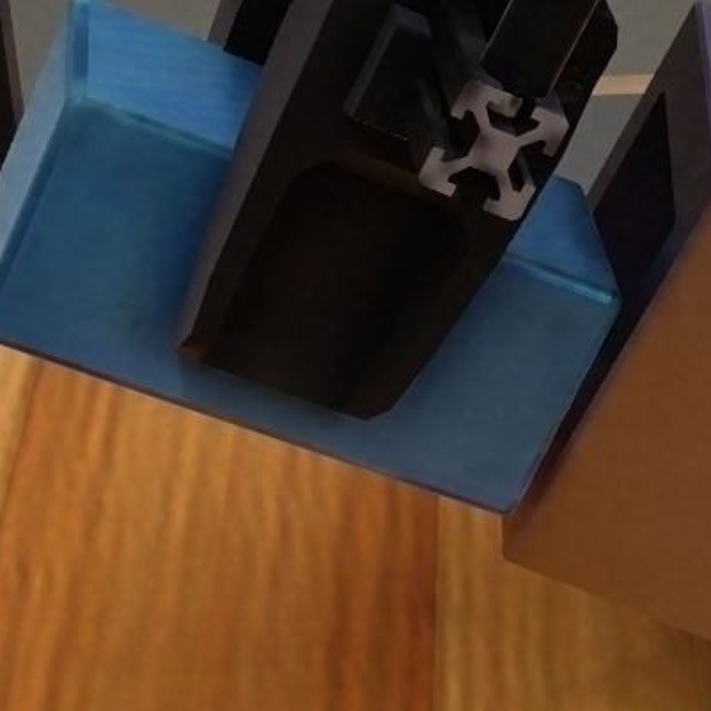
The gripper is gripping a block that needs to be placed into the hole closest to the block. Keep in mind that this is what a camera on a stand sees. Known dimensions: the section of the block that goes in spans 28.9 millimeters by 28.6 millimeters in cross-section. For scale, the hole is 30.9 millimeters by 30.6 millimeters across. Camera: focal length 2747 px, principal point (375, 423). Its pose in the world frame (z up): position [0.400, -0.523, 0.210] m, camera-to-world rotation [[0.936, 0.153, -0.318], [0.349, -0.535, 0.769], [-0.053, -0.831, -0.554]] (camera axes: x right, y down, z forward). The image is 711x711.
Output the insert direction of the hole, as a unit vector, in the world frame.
[0.85, 0.27, -0.45]
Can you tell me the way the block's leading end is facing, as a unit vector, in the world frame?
[0.81, 0.35, -0.46]
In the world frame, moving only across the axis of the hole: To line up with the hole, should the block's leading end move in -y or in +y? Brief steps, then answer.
Move down in the image ≈ -11.0 mm, along [-0.23, -0.57, -0.78]
Move away from the camera ≈ 3.3 mm, along [-0.48, 0.77, -0.42]
y: -11.0 × -0.57 + 3.3 × 0.77 = 8.8 mm
Final answer: +y
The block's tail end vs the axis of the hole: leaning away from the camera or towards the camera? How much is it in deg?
5° towards
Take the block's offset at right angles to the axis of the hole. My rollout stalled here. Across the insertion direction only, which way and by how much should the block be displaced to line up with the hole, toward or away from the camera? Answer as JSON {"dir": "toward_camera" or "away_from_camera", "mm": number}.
{"dir": "away_from_camera", "mm": 3.3}
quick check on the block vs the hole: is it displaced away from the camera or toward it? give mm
toward the camera, 3.3 mm
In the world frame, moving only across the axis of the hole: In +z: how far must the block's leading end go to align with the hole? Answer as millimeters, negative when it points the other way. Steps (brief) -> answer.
Move down in the image ≈ -11.0 mm, along [-0.23, -0.57, -0.78]
Move away from the camera ≈ 3.3 mm, along [-0.48, 0.77, -0.42]
z: -11.0 × -0.78 + 3.3 × -0.42 = 7.2 mm
Final answer: 7.2
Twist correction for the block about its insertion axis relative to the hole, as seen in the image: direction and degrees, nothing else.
clockwise 7°
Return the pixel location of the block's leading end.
(551, 350)
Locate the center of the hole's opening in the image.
(605, 263)
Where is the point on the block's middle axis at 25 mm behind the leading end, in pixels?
(342, 274)
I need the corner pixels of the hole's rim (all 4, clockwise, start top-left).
(664, 86), (677, 221), (545, 446), (543, 300)
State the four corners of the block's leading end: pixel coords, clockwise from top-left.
(589, 184), (632, 299), (511, 524), (480, 396)
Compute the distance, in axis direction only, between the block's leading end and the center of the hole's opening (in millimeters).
2.7
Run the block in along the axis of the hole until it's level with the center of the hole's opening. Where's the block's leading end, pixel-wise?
(573, 359)
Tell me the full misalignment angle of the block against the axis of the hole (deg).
5
